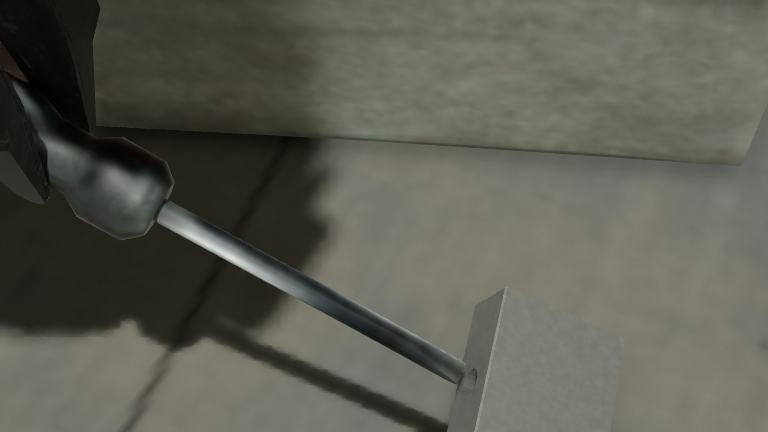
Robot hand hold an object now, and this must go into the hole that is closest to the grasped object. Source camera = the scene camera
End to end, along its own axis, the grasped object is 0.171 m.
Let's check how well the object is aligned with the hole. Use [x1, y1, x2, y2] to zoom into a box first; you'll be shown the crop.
[340, 242, 530, 432]
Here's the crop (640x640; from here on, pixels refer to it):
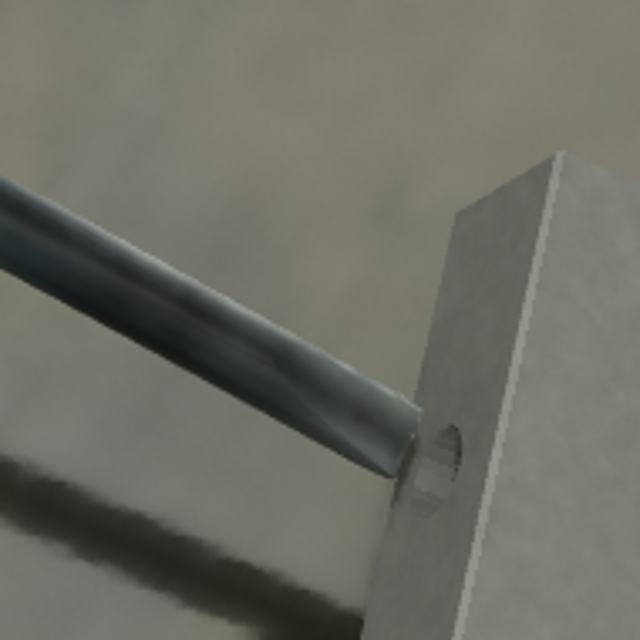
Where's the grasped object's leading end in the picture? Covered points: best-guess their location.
[408, 446]
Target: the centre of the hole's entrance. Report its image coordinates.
[437, 472]
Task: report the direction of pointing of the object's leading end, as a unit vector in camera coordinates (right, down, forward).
[0.87, 0.50, 0.05]
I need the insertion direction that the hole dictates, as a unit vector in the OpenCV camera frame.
[0.88, 0.39, 0.28]
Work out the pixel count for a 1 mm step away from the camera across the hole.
5.6
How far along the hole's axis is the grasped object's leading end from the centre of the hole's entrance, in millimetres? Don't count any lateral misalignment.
3.5 mm
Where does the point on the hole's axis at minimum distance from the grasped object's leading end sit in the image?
[393, 454]
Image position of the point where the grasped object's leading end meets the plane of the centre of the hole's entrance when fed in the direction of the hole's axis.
[452, 464]
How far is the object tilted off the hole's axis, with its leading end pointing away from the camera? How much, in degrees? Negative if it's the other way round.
-13
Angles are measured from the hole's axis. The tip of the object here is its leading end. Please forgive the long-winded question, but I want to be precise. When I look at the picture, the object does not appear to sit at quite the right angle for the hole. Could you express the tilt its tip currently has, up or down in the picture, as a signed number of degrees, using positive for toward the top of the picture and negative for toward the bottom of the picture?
-7°
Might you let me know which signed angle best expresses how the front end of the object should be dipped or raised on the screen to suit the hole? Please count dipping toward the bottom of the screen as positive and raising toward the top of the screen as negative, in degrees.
-7°
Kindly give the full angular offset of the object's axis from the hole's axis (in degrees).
14 degrees
